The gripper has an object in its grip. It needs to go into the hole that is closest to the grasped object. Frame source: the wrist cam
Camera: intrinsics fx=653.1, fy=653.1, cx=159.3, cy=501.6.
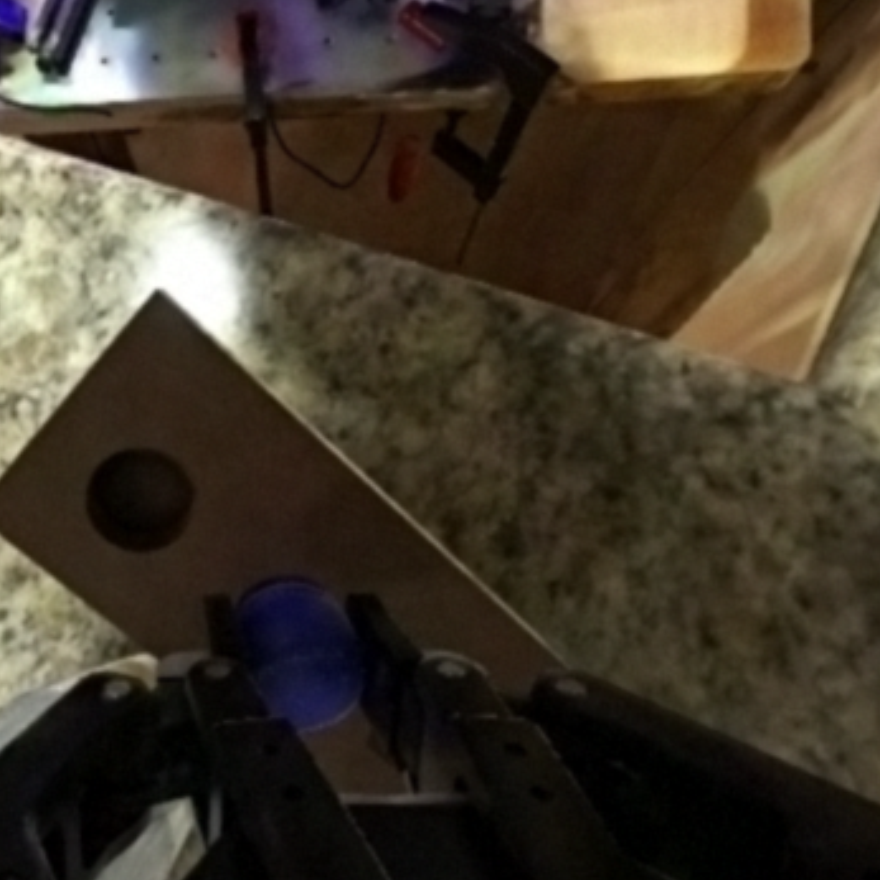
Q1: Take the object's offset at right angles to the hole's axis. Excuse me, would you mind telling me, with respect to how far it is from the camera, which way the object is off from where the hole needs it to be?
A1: Too near the camera
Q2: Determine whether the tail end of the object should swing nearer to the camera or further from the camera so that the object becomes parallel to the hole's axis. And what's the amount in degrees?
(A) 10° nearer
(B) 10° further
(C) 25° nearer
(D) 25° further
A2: A
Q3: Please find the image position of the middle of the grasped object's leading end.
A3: (285, 626)
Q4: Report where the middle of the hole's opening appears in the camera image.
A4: (284, 623)
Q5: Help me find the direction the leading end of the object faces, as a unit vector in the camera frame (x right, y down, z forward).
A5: [0.00, -0.46, 0.89]
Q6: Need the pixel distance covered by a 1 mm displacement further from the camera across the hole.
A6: 2.9
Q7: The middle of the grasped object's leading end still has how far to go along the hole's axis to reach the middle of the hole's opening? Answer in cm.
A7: 3.02 cm
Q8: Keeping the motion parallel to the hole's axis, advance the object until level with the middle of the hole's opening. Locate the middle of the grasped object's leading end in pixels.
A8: (272, 576)
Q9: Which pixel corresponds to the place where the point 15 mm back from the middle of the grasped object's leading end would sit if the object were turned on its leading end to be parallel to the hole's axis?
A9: (294, 658)
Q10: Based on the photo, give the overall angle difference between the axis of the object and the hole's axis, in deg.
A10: 10
